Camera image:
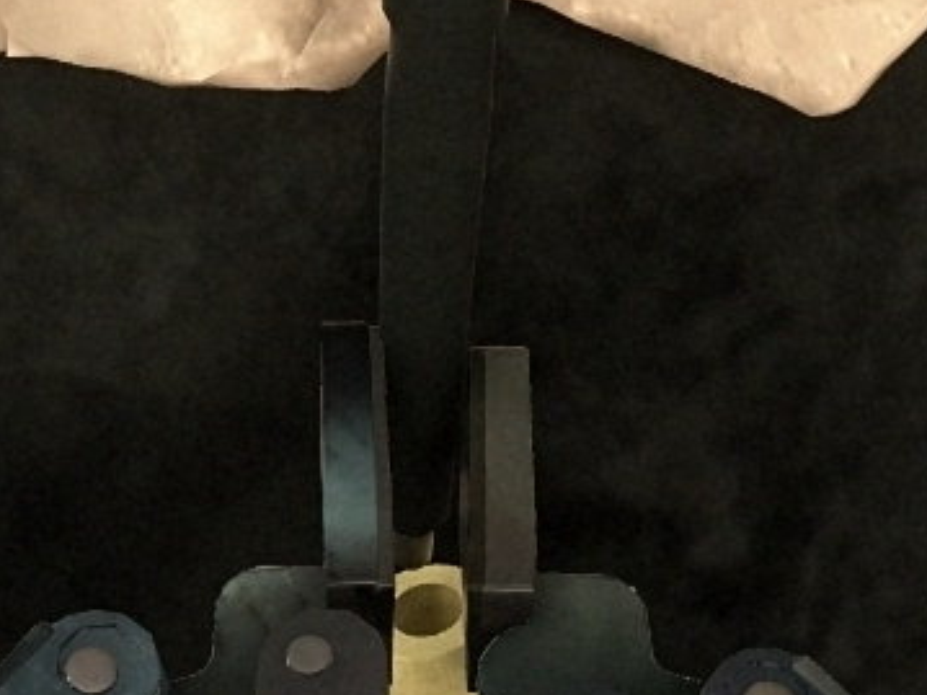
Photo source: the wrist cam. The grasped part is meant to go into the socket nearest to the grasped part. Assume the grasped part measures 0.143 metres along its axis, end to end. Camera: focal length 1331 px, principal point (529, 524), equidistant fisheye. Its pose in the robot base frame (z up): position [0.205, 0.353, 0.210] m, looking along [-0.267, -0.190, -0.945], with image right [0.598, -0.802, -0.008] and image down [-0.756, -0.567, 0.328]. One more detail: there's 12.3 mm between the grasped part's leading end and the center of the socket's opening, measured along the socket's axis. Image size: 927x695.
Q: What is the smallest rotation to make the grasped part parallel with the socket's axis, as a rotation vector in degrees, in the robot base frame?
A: [-16, 10, 11]
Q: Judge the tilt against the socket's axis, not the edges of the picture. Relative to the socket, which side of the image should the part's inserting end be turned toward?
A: Right
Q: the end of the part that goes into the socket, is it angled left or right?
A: left
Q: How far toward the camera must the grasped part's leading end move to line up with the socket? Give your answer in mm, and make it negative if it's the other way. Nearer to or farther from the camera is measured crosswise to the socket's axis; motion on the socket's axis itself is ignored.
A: -0.6
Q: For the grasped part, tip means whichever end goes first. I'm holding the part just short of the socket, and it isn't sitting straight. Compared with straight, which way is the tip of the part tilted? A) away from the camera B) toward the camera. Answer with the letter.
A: A
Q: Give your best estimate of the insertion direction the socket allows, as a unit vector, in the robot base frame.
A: [-0.66, -0.65, -0.37]
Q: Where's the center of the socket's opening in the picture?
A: (426, 609)
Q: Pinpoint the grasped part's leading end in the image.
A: (411, 551)
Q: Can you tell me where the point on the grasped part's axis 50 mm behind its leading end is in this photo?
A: (423, 328)
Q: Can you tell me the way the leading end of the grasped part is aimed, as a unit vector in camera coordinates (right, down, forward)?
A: [-0.10, 0.51, 0.85]
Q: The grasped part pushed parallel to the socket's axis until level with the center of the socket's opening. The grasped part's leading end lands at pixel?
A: (426, 612)
